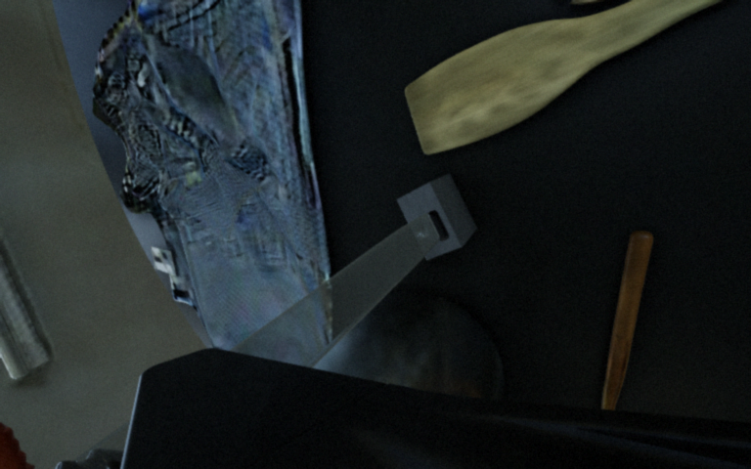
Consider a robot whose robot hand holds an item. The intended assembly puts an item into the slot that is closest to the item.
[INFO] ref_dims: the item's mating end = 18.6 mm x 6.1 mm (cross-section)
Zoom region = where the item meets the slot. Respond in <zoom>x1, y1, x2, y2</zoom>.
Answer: <zoom>370, 190, 480, 300</zoom>
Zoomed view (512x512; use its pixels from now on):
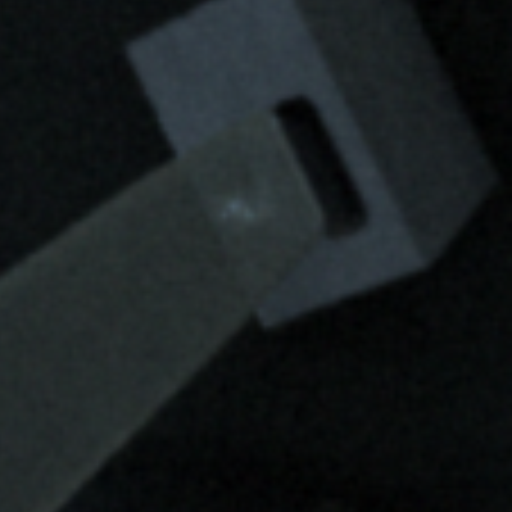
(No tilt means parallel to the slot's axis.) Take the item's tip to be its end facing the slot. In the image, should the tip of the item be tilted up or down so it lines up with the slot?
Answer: up
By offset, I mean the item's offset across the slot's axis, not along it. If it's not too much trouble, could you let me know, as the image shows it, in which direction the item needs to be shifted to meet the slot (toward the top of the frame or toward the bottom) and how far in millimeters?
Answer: Toward the bottom of the frame, 1.4 mm
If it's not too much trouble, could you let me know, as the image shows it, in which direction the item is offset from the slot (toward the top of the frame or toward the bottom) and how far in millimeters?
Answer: Toward the top of the frame, 1.4 mm
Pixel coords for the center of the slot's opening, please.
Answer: [316, 168]
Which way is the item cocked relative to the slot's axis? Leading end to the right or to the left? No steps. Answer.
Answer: left
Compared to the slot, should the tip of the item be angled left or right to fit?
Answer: Right.
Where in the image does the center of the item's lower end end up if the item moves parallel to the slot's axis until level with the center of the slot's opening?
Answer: [307, 157]
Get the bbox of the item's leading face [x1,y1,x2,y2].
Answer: [244, 109, 327, 238]
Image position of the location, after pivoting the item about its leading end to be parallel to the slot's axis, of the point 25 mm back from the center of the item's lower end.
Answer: [213, 231]
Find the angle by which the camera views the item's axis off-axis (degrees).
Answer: 19 degrees
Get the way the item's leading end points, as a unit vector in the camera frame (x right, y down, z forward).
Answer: [0.41, -0.23, 0.88]
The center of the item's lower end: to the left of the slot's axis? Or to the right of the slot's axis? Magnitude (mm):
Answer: left, 1.3 mm
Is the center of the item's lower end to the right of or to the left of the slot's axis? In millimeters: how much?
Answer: left, 1.3 mm
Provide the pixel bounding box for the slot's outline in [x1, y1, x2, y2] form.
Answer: [266, 96, 367, 239]
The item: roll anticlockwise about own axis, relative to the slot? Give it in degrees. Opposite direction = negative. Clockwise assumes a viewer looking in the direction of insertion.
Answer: -1
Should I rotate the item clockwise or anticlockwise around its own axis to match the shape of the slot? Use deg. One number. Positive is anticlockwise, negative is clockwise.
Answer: 1
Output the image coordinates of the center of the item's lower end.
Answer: [285, 174]
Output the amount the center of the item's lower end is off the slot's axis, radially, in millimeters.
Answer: 1.9 mm
